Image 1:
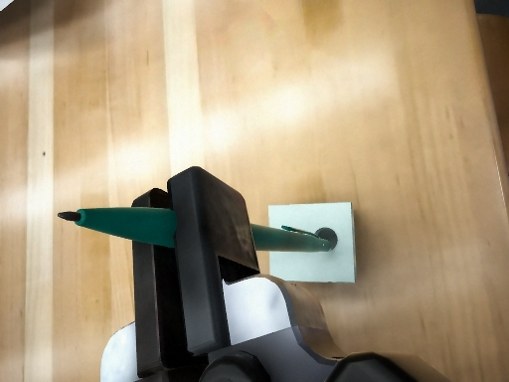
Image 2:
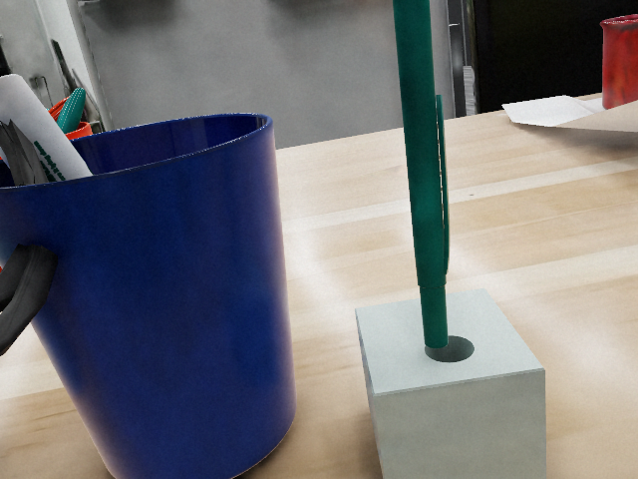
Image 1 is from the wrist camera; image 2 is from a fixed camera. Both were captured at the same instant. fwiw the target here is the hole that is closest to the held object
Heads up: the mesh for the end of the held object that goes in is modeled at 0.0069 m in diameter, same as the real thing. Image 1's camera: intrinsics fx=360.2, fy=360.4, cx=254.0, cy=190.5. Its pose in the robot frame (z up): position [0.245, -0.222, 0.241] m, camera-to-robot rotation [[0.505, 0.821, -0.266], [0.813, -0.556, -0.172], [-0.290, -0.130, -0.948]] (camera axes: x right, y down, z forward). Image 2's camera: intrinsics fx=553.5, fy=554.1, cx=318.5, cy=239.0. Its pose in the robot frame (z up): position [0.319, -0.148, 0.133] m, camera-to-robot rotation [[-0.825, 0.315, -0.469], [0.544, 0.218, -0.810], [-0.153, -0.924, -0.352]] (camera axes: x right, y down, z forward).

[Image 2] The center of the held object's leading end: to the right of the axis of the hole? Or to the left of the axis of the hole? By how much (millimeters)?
left, 3.0 mm
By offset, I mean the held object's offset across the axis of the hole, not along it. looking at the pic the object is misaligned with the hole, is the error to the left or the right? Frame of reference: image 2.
to the left
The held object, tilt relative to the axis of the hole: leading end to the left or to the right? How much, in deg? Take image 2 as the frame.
left, 1°
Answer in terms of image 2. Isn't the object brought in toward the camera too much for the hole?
Yes
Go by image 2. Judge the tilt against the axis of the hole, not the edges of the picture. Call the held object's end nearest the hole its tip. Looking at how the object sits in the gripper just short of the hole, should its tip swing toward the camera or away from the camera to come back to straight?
Its tip should swing 10° away from the camera.
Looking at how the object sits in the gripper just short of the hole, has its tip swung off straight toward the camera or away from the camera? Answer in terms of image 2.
Its tip has swung 10° toward the camera.
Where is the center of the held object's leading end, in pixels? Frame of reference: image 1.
(325, 245)
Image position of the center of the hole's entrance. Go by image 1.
(325, 239)
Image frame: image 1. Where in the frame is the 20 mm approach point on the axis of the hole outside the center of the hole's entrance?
(320, 239)
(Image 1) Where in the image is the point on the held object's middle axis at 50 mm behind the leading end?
(290, 241)
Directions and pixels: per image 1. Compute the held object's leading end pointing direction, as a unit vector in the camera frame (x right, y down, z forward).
[0.44, 0.17, 0.88]
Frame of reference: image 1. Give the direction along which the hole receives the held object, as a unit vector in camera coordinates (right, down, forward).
[0.29, 0.13, 0.95]
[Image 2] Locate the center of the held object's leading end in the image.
(436, 344)
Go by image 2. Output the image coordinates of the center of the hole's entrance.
(449, 348)
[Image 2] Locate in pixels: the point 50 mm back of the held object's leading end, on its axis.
(422, 144)
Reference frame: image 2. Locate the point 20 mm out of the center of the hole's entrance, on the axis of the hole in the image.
(443, 277)
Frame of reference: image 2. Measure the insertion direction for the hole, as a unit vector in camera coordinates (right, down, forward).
[0.15, 0.92, 0.35]
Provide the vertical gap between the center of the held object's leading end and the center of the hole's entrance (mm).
1.8 mm
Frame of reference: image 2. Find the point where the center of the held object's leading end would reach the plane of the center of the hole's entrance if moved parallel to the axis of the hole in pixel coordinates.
(437, 350)
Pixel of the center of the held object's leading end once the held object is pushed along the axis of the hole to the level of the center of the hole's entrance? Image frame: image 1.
(325, 245)
